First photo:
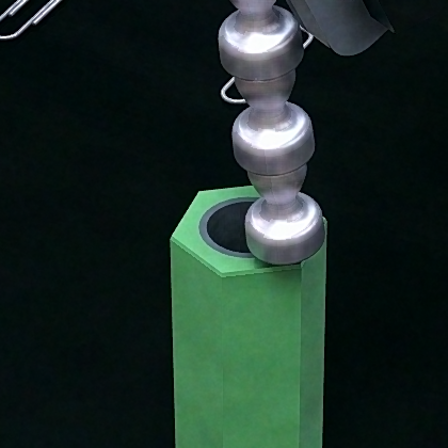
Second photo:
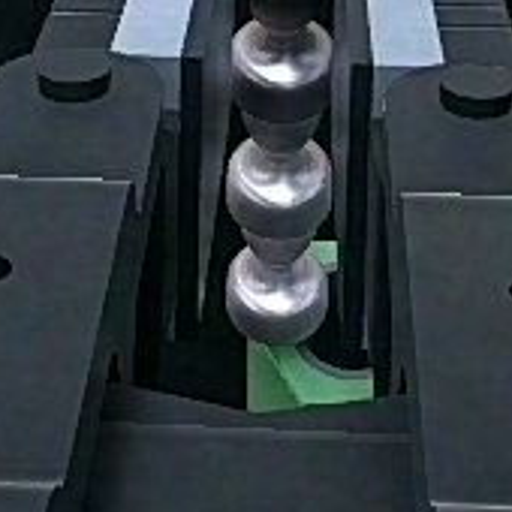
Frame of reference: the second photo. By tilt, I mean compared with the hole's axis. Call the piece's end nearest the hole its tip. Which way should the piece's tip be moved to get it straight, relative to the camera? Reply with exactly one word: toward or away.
away
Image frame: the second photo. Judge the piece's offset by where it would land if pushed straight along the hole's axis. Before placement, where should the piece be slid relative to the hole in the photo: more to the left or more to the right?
It should be slid more to the right.
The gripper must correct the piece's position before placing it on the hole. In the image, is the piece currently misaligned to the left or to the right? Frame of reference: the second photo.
To the left
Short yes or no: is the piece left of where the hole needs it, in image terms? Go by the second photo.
Yes
